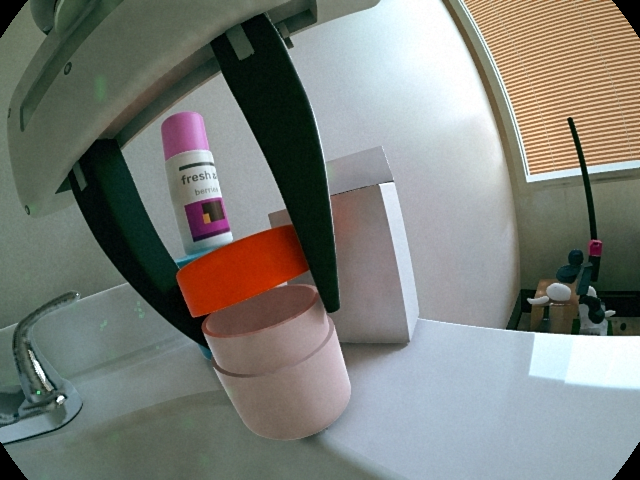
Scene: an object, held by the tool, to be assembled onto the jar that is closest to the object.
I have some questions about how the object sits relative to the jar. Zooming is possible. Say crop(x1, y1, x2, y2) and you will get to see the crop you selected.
crop(140, 200, 350, 410)
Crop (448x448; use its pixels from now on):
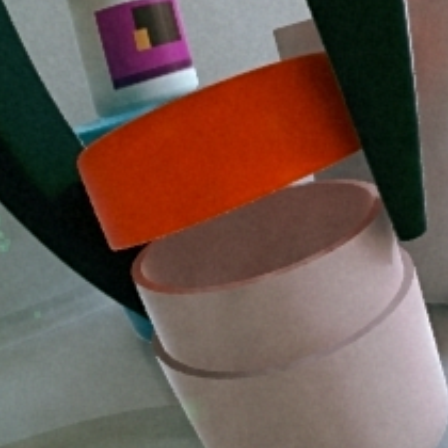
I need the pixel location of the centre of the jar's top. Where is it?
[255, 228]
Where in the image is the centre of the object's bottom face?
[245, 192]
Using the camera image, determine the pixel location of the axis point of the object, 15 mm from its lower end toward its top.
[214, 118]
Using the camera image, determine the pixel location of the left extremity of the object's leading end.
[115, 246]
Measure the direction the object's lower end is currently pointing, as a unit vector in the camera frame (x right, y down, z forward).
[0.39, 0.92, -0.02]
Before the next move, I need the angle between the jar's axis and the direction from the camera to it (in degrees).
72°
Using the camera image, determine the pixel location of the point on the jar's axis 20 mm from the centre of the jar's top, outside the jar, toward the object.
[223, 128]
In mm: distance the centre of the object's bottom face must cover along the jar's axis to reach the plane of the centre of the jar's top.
7.0 mm
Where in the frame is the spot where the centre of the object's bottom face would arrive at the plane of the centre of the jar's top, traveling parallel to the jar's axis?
[256, 226]
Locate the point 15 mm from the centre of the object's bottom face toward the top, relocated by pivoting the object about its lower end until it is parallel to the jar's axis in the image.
[221, 116]
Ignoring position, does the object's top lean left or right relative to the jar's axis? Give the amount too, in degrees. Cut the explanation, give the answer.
Left, 5°
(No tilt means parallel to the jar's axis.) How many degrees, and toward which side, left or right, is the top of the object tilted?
5 degrees, left
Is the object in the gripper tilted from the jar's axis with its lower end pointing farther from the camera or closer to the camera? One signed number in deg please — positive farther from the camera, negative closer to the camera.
-11
